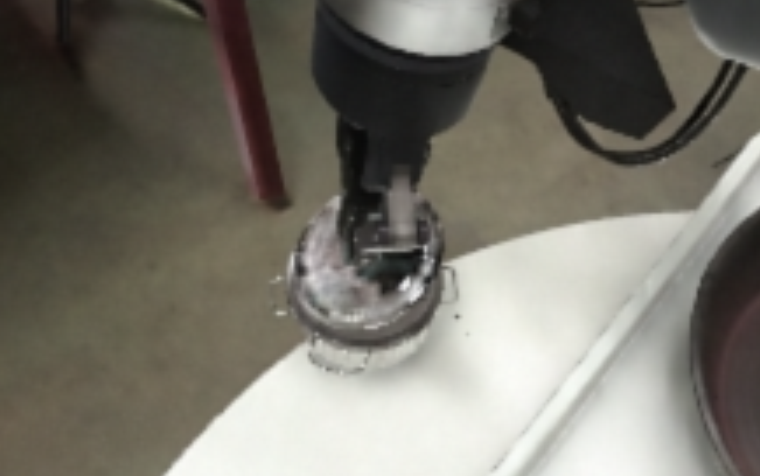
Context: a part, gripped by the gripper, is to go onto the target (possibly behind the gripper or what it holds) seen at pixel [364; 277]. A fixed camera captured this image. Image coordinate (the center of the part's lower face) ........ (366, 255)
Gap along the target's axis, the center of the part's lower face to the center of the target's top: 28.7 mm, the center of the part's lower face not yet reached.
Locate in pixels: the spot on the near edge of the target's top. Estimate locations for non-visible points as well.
(368, 346)

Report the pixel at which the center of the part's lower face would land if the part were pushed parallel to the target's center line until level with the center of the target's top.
(368, 282)

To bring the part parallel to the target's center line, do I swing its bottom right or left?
Left

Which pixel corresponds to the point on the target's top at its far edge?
(361, 212)

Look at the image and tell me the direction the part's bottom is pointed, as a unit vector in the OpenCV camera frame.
[0.30, 0.30, 0.90]

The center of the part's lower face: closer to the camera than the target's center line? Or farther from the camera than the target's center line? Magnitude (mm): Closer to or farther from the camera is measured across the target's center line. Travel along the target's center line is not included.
Hard to tell from this view: probably between 6 mm closer and 6 mm farther. I'd look again from closer, or from another side.

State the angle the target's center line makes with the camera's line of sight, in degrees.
34°

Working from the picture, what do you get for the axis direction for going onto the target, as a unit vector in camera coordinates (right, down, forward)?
[-0.05, 0.42, 0.91]

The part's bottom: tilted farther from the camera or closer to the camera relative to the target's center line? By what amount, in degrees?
Farther, 4°

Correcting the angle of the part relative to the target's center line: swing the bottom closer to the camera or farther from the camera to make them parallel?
Closer
